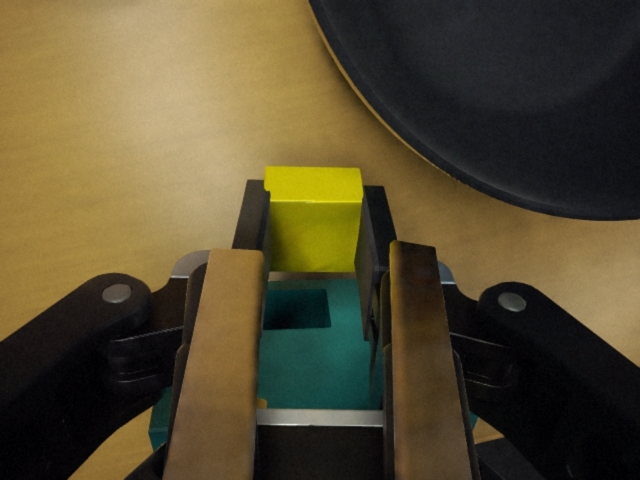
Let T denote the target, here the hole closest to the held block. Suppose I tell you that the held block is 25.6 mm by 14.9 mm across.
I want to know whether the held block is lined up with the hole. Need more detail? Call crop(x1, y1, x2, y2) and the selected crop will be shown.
crop(180, 100, 480, 400)
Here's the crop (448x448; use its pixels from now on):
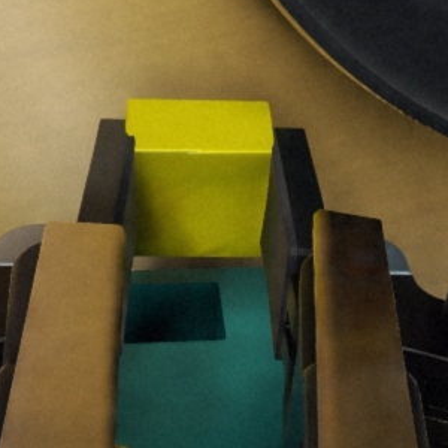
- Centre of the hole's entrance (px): (158, 311)
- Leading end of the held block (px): (193, 230)
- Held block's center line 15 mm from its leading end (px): (196, 172)
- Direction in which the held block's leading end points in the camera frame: [-0.05, 0.72, 0.69]
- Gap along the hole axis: 27 mm
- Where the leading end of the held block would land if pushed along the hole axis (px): (189, 324)
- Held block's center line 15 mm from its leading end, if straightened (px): (196, 168)
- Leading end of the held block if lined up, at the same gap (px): (158, 217)

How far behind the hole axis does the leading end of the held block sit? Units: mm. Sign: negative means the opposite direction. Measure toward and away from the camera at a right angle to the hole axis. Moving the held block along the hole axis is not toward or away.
-3

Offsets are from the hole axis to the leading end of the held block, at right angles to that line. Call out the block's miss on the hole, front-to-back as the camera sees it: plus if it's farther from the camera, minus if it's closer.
-3 mm

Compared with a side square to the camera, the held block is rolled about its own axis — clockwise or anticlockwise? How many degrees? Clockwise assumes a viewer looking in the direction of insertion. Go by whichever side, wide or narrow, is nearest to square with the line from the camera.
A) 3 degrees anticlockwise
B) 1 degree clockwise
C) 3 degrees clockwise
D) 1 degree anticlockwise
A

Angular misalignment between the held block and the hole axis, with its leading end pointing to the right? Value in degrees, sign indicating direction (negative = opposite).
0

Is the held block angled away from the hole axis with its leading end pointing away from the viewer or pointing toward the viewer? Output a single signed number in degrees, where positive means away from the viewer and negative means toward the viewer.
4

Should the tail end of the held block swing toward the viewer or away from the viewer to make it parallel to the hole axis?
Away

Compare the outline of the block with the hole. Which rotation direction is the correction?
Counterclockwise
